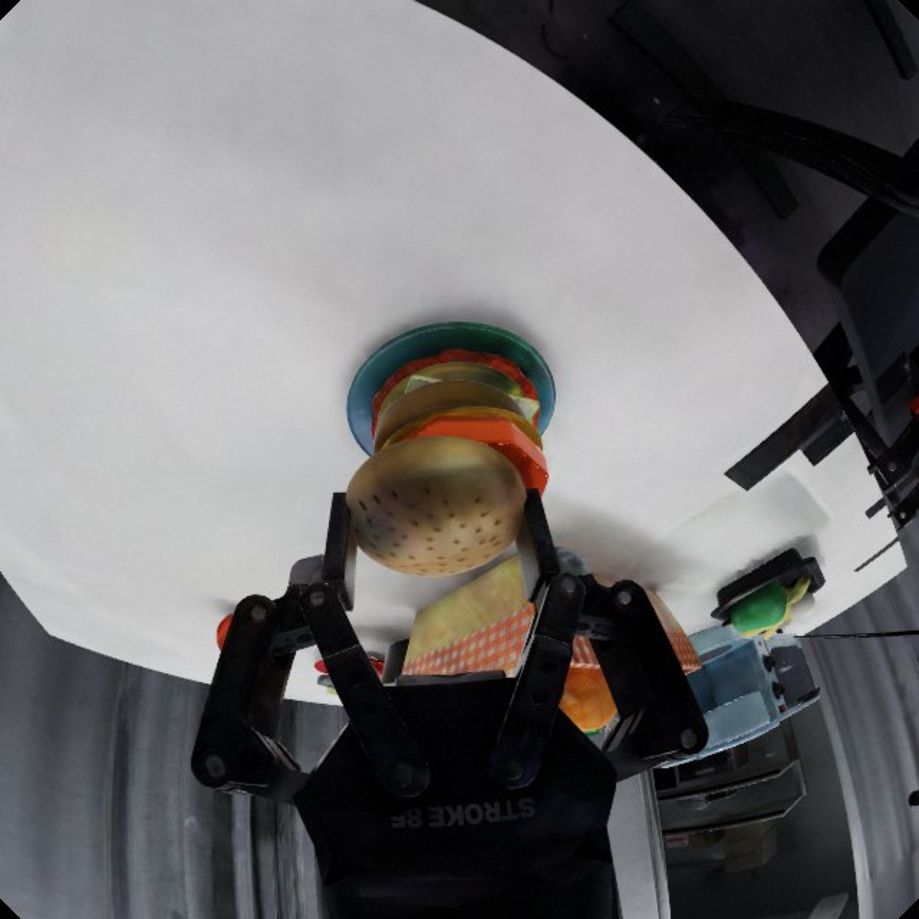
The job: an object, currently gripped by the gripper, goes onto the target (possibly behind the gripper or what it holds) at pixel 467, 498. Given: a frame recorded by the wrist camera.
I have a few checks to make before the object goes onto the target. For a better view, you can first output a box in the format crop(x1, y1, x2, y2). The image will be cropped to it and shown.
crop(190, 310, 630, 750)
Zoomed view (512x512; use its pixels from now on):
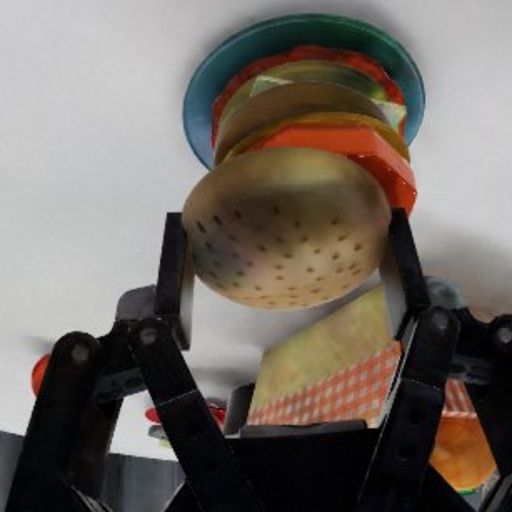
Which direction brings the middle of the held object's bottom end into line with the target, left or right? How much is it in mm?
Right, 12.7 mm
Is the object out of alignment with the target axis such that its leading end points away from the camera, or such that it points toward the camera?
Away
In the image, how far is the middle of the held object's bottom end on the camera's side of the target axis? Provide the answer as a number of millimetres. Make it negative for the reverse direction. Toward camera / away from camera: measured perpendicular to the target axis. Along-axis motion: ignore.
3.6
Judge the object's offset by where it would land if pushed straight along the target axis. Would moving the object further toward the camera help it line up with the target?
No
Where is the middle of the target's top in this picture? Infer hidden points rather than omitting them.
[322, 219]
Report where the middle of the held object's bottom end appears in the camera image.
[284, 223]
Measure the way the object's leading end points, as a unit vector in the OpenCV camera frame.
[-0.09, -0.69, 0.72]
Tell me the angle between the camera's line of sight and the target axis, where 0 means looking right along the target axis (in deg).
53°
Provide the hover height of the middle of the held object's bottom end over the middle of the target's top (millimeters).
3.0 mm
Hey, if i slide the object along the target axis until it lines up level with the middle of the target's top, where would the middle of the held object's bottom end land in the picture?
[284, 216]
